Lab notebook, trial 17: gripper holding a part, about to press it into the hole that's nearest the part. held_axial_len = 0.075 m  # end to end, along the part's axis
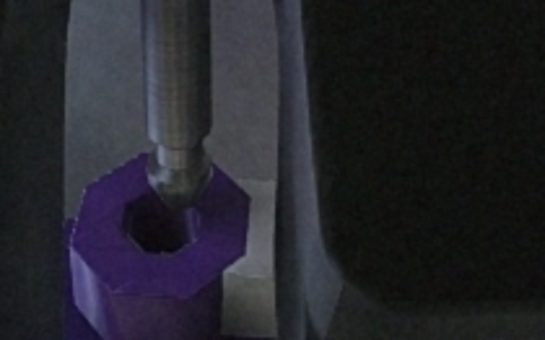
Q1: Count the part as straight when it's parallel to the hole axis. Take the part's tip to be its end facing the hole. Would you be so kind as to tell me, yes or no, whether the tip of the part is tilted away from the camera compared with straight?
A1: No

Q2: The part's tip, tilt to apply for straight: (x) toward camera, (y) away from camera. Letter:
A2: y

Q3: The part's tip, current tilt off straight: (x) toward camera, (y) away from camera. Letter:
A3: x

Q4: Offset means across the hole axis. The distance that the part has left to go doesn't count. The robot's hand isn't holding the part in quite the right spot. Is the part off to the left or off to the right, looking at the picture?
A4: It's off to the right.
